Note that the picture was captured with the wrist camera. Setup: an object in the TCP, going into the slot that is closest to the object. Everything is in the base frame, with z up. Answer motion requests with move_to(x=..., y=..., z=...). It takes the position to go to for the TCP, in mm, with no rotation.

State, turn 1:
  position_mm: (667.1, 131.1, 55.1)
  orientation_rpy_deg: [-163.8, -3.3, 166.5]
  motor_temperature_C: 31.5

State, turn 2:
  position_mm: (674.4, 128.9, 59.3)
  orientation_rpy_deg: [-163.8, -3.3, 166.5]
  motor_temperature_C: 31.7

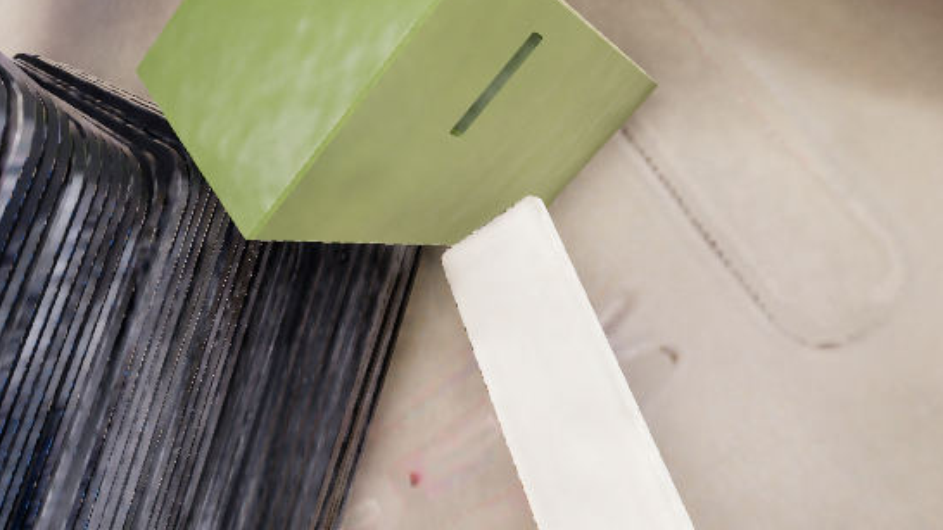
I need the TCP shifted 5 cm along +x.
move_to(x=724.4, y=128.9, z=59.3)
